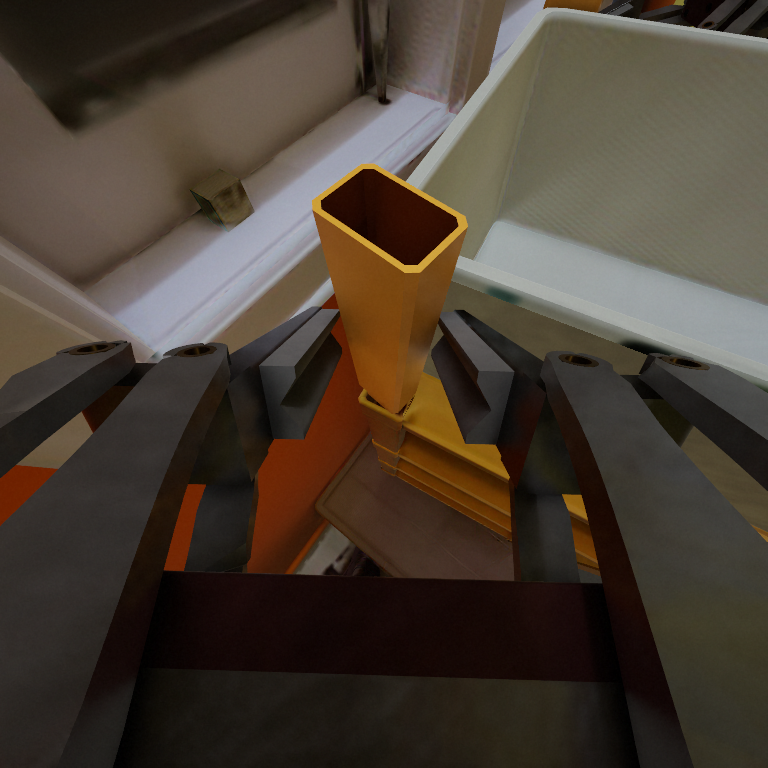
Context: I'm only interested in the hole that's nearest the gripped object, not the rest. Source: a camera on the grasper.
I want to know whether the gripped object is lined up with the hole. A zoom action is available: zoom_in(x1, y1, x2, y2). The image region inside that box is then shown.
zoom_in(330, 290, 460, 420)
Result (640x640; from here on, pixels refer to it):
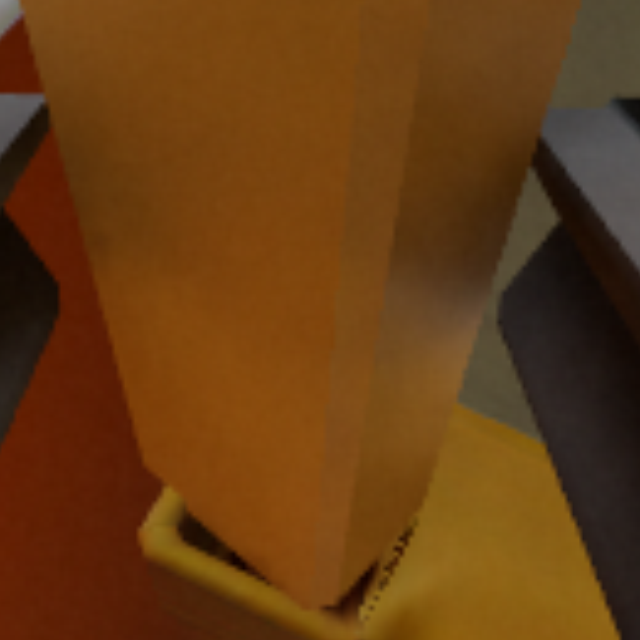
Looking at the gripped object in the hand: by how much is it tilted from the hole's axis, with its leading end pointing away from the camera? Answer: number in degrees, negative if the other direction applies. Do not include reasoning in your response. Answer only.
2.5
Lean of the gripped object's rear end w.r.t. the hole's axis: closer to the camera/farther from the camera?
Closer
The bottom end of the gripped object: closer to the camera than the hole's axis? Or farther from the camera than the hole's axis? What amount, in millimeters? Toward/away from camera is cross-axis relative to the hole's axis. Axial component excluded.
Closer, 0.4 mm
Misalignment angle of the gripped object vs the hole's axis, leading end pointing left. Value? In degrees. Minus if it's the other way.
0.6
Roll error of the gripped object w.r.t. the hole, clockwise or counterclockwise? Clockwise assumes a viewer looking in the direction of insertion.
Clockwise
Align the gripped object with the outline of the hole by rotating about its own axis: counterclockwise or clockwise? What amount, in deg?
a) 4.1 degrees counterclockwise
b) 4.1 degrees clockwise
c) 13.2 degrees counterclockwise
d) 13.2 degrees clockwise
c
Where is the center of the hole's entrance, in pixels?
(278, 527)
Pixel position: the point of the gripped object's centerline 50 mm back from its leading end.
(282, 382)
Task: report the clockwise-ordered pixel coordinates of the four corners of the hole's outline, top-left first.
(226, 441), (386, 519), (333, 618), (169, 535)
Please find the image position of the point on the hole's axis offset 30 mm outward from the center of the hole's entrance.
(275, 447)
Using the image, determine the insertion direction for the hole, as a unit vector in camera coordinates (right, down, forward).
[0.02, 0.39, 0.92]
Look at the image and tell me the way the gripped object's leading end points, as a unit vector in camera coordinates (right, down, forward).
[0.01, 0.35, 0.94]
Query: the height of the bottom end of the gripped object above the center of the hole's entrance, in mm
4.0 mm
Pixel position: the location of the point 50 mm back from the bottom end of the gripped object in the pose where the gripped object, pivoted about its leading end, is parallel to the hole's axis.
(276, 364)
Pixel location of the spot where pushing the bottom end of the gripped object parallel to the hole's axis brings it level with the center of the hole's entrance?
(281, 529)
